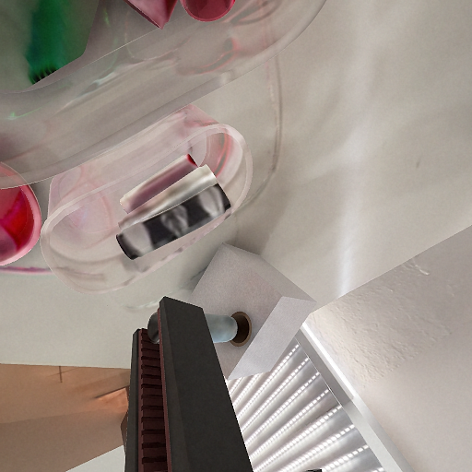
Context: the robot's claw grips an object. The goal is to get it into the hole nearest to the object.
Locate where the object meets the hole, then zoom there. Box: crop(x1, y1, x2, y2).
crop(190, 280, 290, 380)
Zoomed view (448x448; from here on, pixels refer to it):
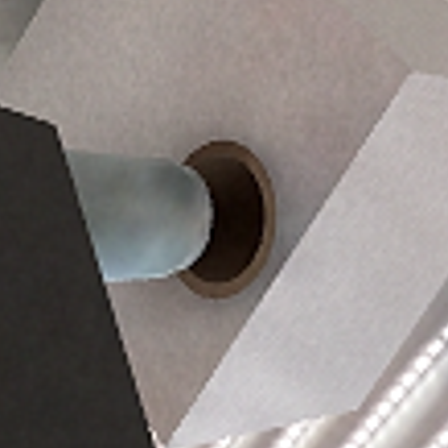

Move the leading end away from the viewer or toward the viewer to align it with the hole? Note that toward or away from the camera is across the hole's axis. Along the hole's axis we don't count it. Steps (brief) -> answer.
Leading end at (175, 216), hole at (217, 218)
Gap along the axis ≈ 4.1 mm
Pushed straight in, it lands at (194, 216)
Its miss has a component of 23.5 px away from the viewer
Scale that way ≈ 5.51 px/mm
Offset = 23.5 / 5.51 = 4.3 mm
Final answer: Toward

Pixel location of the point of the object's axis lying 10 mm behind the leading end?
(126, 216)

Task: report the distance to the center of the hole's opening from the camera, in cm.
17.2 cm

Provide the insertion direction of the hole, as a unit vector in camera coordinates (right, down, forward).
[0.64, 0.26, 0.73]

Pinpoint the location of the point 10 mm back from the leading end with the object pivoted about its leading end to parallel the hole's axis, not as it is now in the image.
(125, 216)

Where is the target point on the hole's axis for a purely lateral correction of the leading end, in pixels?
(198, 218)
